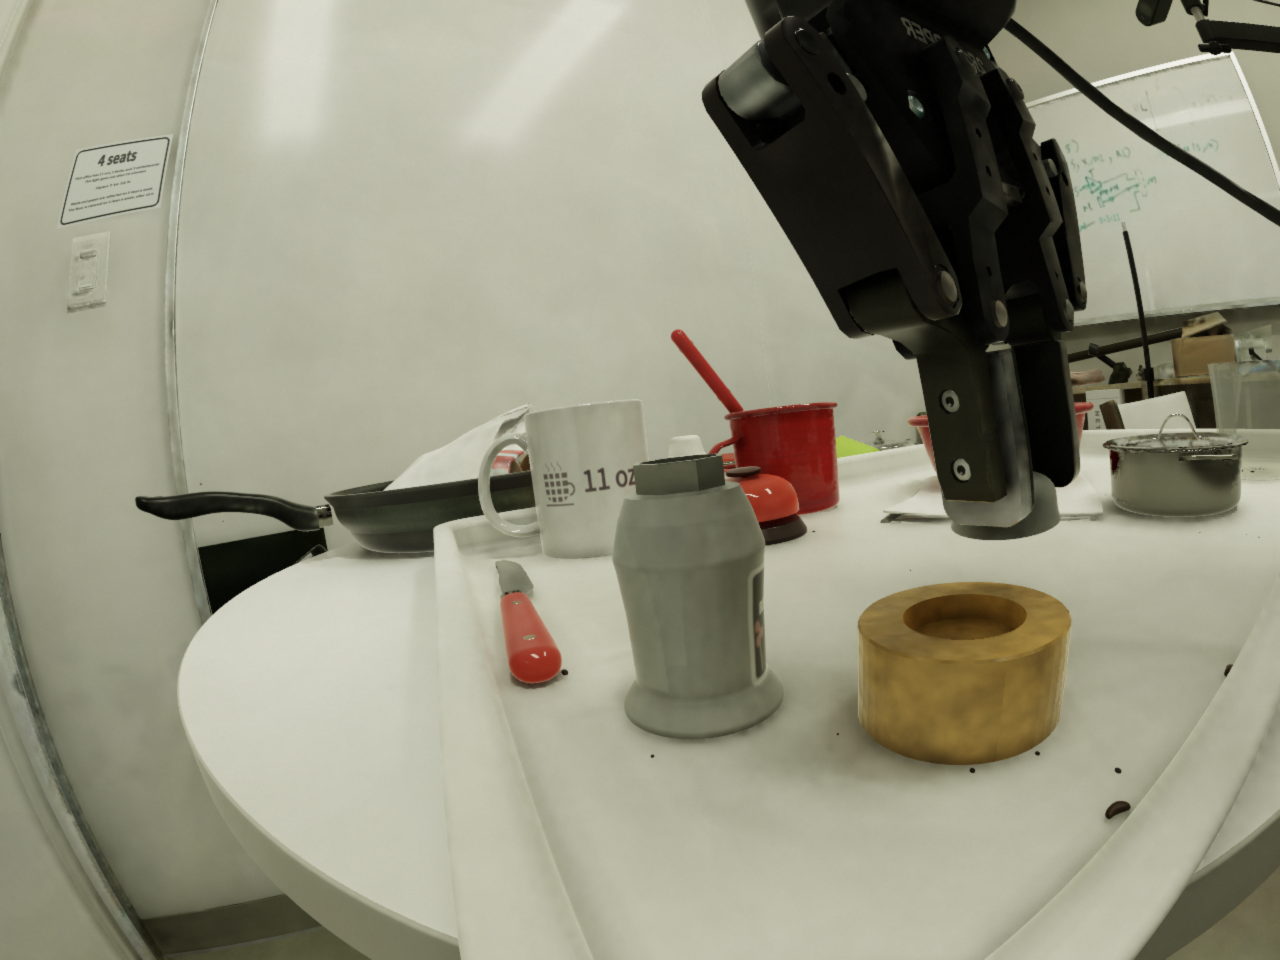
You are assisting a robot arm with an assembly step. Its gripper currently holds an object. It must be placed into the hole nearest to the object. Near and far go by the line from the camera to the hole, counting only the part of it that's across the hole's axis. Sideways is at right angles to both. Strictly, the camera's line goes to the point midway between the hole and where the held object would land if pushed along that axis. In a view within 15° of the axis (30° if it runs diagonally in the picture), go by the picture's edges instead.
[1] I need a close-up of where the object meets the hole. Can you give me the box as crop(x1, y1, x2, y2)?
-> crop(850, 430, 1150, 730)
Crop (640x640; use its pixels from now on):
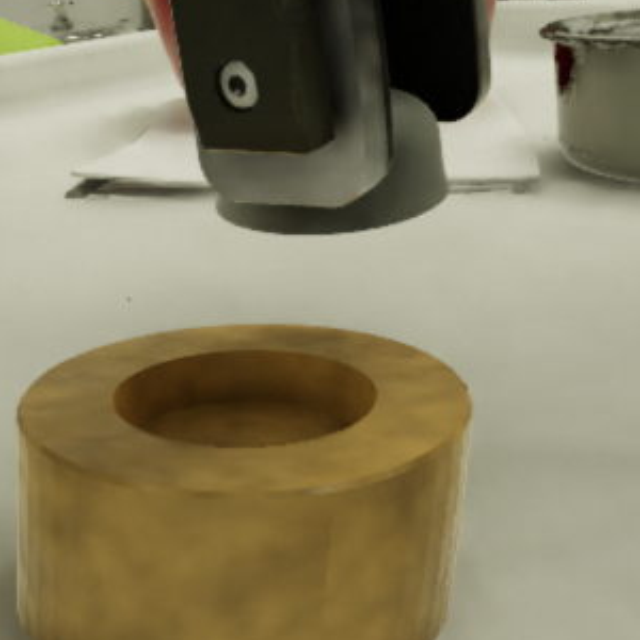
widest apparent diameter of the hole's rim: 265 px
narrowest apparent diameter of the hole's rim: 97 px
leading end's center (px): x=332, y=193

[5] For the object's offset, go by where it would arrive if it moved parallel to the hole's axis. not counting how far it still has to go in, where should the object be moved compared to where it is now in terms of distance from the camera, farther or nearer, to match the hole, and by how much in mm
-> nearer, 17 mm
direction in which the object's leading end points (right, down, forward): [0.21, 0.97, 0.13]
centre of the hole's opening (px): x=245, y=394
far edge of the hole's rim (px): x=250, y=349
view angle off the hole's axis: 69 degrees

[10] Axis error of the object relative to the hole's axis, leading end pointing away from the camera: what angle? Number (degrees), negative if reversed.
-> 5

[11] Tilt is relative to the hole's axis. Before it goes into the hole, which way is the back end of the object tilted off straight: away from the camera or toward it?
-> The back end is tilted 5° toward the camera.
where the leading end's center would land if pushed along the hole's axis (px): x=331, y=343
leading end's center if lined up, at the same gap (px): x=245, y=230
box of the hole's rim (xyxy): [112, 350, 377, 447]
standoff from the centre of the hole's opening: 19 mm

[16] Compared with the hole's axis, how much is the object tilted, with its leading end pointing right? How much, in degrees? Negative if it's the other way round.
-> 3

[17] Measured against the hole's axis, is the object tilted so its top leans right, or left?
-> left
